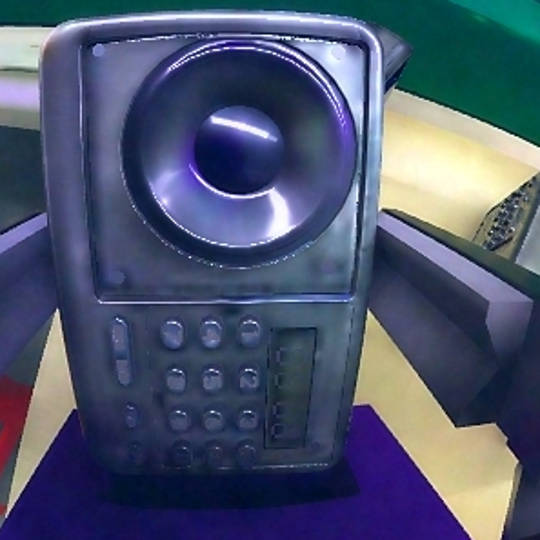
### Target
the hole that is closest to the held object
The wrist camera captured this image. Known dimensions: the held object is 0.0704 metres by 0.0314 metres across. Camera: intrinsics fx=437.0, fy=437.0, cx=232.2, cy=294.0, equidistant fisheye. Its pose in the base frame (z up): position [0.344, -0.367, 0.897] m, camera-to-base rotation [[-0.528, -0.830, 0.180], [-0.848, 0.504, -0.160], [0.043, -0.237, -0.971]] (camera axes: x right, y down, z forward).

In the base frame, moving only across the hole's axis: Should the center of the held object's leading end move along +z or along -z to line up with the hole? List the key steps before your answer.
Move right ≈ 3.4 mm, along [-0.52, -0.85, 0.02]
Move to the far side ≈ -5.0 mm, along [0.36, -0.23, -0.90]
z: 3.4 × 0.02 + -5.0 × -0.9 = 4.6 mm
Final answer: +z
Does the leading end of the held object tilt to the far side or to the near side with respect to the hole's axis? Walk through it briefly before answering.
If it were straight, the held object would be seen about 59° from end-on
It's seen about 49° from end-on
Its tail end leans 59 - 49 = 10° to the near side, so its leading end points to the far side
Final answer: far side
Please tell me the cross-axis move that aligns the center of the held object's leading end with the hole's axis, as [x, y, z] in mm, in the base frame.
[-3.5, -1.7, 4.6]
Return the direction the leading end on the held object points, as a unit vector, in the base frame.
[-0.71, 0.41, -0.57]
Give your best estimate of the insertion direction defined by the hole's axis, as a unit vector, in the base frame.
[-0.78, 0.46, -0.43]
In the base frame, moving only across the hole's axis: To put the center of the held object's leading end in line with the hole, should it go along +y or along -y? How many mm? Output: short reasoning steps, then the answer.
Move right ≈ 3.4 mm, along [-0.52, -0.85, 0.02]
Move to the far side ≈ -5.0 mm, along [0.36, -0.23, -0.90]
y: 3.4 × -0.85 + -5.0 × -0.23 = -1.7 mm
Final answer: -y, 1.7 mm
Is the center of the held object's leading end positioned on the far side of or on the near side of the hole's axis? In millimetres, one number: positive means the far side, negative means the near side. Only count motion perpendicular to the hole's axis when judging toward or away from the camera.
5.0
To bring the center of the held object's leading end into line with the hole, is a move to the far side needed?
no
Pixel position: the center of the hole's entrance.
x=227, y=472
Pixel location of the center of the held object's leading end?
x=215, y=446
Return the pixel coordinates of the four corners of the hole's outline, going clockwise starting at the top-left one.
x=113, y=442, x=335, y=438, x=366, y=499, x=89, y=505
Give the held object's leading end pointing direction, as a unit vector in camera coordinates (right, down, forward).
[0.00, 0.93, 0.36]
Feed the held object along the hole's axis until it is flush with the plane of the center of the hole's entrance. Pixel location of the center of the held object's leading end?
x=215, y=463
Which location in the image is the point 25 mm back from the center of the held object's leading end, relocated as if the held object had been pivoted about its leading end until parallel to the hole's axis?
x=214, y=367
